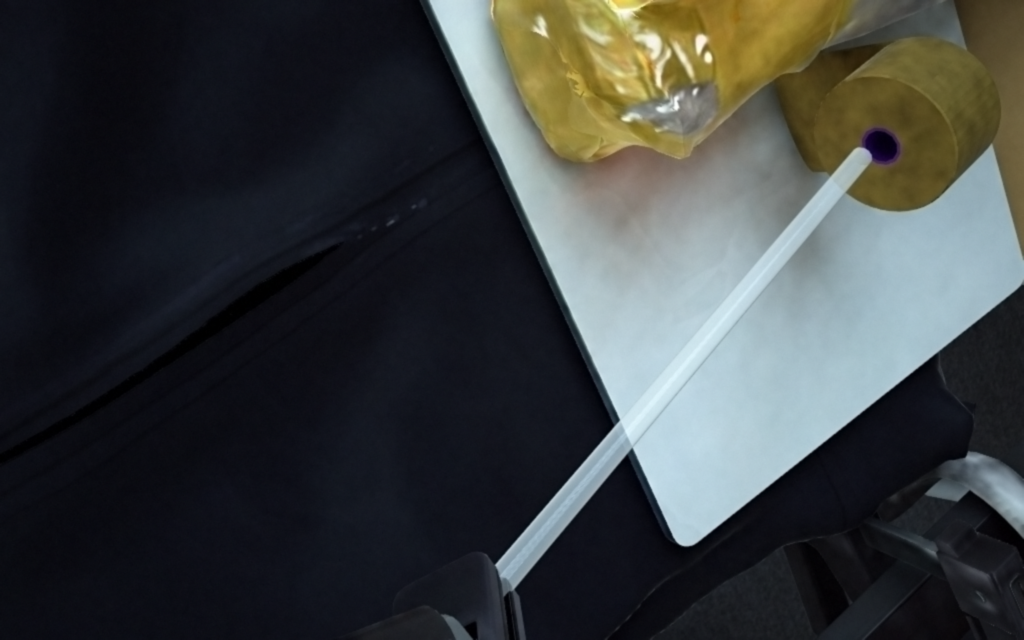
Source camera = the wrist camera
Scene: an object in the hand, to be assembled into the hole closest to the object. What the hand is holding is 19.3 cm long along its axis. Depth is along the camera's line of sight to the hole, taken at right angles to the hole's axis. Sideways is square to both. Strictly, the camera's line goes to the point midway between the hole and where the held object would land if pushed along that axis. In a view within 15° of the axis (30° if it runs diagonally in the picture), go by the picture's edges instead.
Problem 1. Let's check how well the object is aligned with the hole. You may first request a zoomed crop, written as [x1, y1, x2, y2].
[770, 90, 930, 250]
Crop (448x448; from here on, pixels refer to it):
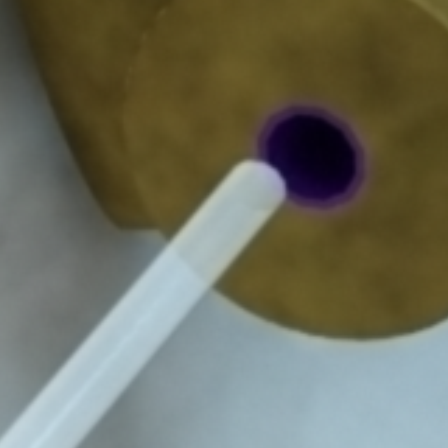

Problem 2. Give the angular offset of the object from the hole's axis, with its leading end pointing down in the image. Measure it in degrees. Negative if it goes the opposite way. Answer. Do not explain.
-6

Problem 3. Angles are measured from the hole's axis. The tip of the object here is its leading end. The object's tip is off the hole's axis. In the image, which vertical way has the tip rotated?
Up

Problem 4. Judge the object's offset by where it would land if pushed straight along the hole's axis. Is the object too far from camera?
Yes

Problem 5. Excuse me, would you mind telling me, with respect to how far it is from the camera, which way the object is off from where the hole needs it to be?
Too far from the camera

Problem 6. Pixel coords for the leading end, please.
(257, 186)

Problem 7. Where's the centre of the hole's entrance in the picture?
(310, 157)

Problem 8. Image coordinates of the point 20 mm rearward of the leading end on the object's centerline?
(165, 294)

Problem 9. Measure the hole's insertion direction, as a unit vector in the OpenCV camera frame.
[0.70, -0.54, 0.47]

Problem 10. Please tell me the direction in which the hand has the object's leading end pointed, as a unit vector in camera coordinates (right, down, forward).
[0.63, -0.61, 0.47]

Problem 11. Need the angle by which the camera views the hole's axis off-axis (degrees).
39

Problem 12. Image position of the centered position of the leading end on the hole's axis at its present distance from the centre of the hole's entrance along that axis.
(279, 185)

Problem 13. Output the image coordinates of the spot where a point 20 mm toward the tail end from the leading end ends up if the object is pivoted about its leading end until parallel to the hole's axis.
(151, 280)

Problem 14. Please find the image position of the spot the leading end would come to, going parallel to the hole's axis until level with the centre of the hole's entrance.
(288, 158)
